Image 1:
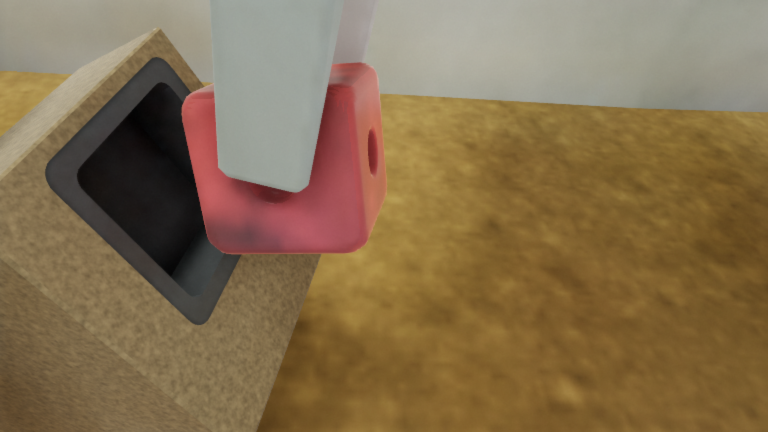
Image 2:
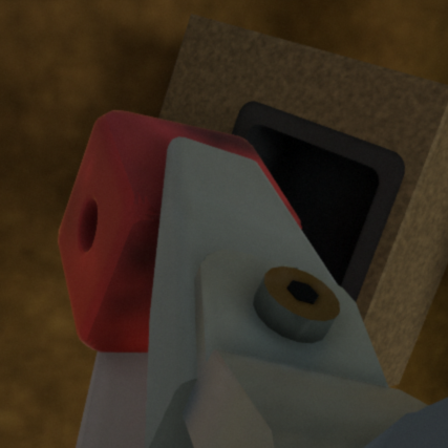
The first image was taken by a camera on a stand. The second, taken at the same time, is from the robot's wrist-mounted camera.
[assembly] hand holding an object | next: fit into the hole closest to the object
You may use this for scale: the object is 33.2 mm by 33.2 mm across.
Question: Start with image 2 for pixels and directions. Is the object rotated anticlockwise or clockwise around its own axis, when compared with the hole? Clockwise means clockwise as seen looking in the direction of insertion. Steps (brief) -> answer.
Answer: Across its leading end, its midline runs from (218, 300) to (280, 179)
Matched to the hole, that would run from (227, 314) to (268, 168)
So it's rolled about 19° clockwise
So: Clockwise
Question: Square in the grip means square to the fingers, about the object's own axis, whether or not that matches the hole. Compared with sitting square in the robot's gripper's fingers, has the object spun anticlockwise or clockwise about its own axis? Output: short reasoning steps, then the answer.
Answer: Across its leading end, its midline runs from (218, 300) to (280, 179)
Square in the fingers, that would run from (219, 303) to (278, 177)
So it's rolled about 2° clockwise
So: Clockwise
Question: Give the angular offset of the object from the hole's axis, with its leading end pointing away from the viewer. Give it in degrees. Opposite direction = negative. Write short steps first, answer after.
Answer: If it were straight, the object would be seen about 39° from end-on
It's seen about 60° from end-on
Its rear end leans 60 - 39 = 21° away from the viewer, so its leading end points toward the viewer
So: -21
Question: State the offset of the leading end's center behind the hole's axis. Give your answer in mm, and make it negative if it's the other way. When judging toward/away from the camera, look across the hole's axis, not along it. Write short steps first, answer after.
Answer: Image 2: leading end at (247, 243), hole at (284, 224)
Image 1: leading end at (224, 157), hole at (179, 187)
Let g be the gap along the axis, d the offset away from image 2's camera, and s the offset downward in image 2
s ≈ 4.7 mm
In image 2 it looks 7.1 mm out along the axis: 0.59 g + 0.81 d - 0.02 s = 7.1
In image 1 it looks -3.0 mm across the axis (down is positive): 0.71 d - 0.71 s = -3.0
Solving: g = 11.5 mm, d = 0.5 mm
So: 0.5
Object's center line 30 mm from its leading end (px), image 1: (358, 152)
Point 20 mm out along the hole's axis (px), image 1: (248, 163)
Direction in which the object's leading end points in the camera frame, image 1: [-0.99, 0.02, 0.17]
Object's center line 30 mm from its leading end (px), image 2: (104, 226)
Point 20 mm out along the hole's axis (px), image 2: (224, 218)
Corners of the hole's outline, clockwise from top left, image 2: (251, 120), (383, 172), (320, 338), (202, 267)
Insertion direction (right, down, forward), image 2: [0.59, 0.06, 0.81]
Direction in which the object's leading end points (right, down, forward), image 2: [0.83, 0.12, 0.54]
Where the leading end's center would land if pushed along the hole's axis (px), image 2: (280, 245)
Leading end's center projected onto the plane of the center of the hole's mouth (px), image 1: (185, 171)
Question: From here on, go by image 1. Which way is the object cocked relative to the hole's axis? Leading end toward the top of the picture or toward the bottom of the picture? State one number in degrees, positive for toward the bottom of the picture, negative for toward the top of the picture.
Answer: -16
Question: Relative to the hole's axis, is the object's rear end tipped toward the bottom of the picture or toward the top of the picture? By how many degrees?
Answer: Down, 16°
